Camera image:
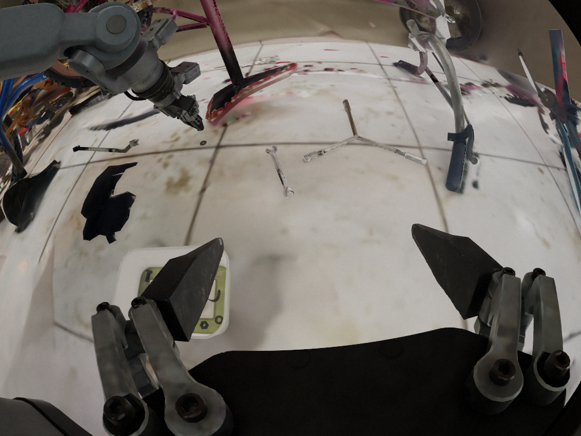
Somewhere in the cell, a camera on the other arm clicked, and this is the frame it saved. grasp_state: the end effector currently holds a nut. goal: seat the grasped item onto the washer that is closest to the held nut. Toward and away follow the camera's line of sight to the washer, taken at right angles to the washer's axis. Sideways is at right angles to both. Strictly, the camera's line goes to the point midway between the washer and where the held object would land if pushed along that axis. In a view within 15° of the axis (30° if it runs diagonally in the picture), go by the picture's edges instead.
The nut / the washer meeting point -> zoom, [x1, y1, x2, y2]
[160, 80, 260, 180]
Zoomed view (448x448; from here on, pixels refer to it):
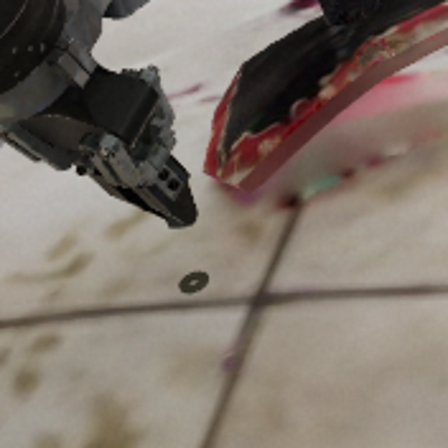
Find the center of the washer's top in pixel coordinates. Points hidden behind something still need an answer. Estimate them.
(193, 280)
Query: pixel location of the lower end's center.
(181, 219)
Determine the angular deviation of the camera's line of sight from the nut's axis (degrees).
52
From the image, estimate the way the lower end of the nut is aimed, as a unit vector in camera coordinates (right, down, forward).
[-0.02, 0.49, 0.87]
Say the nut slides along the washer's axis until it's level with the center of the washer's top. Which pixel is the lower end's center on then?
(202, 271)
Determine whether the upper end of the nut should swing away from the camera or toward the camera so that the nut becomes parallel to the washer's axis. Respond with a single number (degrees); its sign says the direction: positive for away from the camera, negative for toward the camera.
6
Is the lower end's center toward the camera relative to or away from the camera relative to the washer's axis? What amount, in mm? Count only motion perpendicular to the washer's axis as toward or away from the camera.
Hard to tell from this view: probably between 4.0 mm toward and 6.0 mm away. I'd look again from closer, or from another side.
